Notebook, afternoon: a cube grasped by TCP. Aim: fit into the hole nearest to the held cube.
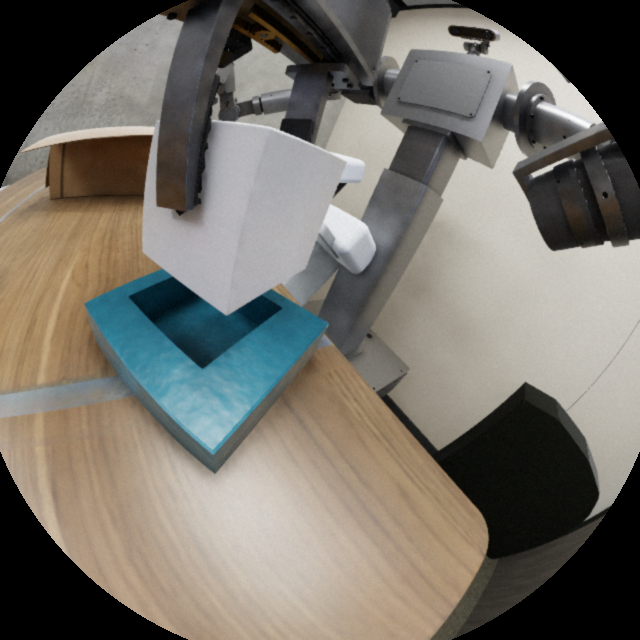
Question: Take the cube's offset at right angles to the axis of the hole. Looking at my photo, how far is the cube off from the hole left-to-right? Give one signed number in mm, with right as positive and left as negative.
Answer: +8.5 mm
